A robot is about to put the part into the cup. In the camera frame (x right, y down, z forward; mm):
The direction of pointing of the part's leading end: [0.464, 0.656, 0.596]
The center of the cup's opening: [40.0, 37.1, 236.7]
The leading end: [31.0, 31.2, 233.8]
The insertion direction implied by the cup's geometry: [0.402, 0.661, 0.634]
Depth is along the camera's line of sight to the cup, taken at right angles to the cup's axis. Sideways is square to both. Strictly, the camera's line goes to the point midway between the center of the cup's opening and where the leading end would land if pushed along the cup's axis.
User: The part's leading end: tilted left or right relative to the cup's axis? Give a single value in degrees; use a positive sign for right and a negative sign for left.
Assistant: 3
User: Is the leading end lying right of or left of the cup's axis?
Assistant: left
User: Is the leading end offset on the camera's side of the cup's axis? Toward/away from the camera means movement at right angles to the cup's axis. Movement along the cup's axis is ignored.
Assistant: no
